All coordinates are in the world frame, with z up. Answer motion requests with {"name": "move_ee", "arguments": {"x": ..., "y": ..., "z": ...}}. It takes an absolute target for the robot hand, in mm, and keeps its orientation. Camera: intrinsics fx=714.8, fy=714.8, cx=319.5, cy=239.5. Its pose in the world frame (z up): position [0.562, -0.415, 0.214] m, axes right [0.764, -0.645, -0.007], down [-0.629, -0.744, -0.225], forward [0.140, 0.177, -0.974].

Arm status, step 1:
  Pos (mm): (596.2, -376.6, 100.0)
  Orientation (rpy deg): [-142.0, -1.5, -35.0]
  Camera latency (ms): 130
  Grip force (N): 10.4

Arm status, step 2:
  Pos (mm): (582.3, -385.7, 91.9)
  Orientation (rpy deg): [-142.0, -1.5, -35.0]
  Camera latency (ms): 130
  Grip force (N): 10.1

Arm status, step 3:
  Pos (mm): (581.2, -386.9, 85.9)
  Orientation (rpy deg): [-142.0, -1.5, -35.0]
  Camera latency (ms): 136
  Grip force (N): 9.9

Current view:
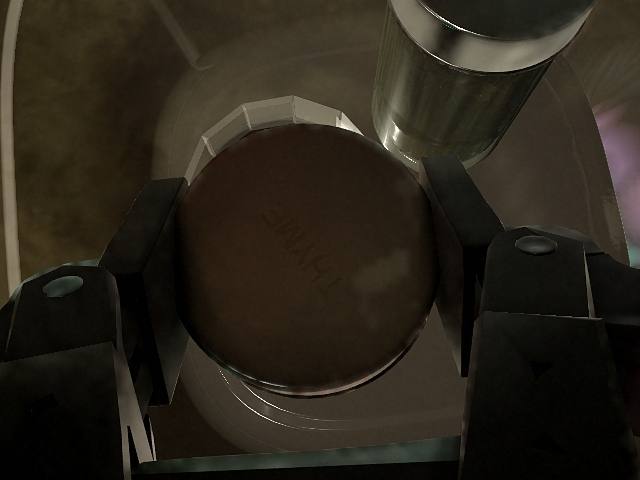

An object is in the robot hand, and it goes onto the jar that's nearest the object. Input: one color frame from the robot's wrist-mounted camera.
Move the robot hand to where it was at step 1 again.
{"name": "move_ee", "arguments": {"x": 596.2, "y": -376.6, "z": 100.0}}
